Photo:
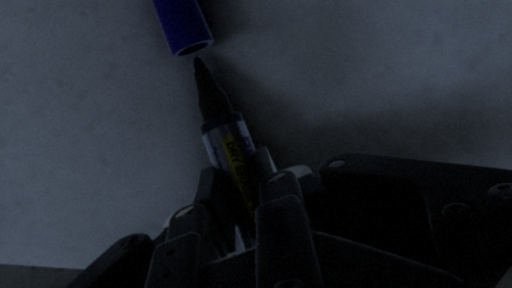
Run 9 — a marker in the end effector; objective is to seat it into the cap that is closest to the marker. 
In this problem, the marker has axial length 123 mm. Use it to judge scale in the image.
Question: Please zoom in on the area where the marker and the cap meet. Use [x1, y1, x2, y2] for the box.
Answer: [160, 20, 260, 120]
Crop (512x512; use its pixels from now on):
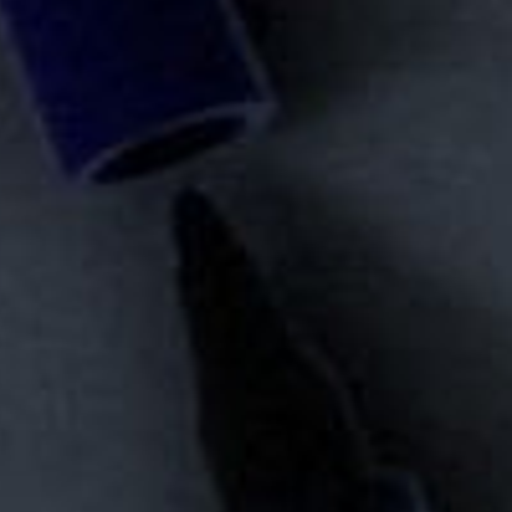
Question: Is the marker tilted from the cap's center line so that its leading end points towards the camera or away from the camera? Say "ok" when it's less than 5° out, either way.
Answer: Away
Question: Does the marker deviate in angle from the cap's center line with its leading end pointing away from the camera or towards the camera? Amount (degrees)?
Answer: 13.1° away
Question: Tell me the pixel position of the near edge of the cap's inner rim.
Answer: (163, 131)
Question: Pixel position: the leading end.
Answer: (184, 189)
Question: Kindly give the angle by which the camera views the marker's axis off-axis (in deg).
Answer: 66.3
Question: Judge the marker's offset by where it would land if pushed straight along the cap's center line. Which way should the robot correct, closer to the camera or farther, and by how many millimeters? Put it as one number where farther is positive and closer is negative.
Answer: -5 mm
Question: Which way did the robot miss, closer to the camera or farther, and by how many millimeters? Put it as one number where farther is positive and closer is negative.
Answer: +5 mm
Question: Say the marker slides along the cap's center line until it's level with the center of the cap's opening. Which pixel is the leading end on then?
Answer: (172, 160)
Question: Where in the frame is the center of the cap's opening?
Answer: (170, 148)
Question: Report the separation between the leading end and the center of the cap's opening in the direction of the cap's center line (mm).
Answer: 3
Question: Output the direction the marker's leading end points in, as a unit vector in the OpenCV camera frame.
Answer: [-0.36, -0.92, 0.17]
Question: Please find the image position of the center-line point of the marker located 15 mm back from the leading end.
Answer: (244, 350)
